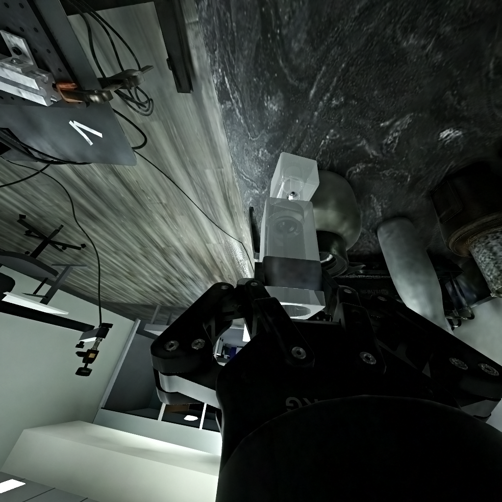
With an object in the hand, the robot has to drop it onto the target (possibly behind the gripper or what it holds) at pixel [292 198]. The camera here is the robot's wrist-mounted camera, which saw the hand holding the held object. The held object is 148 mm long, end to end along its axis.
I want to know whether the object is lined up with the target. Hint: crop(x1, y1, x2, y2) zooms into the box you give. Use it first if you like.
crop(230, 170, 330, 270)
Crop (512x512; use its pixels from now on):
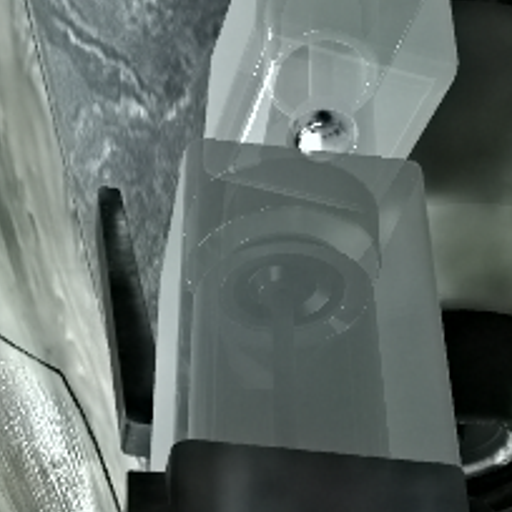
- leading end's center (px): (280,227)
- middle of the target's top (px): (322,146)
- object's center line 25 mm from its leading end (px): (282,321)
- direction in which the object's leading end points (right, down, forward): [0.07, -0.85, 0.52]
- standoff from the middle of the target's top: 28.2 mm
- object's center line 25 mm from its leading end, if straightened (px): (278,317)
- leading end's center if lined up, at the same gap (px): (323,234)
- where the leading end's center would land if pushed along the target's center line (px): (282,140)
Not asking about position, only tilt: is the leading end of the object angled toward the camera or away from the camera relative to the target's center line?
toward
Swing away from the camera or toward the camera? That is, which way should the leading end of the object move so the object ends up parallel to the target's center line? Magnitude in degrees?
away, 3°
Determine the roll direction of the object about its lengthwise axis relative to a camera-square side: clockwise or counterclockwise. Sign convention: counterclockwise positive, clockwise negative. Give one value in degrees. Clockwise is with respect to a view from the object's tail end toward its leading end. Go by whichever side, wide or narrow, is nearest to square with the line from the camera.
-14
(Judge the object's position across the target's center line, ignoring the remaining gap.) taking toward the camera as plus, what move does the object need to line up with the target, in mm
-2.3 mm
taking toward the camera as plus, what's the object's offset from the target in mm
+2.3 mm
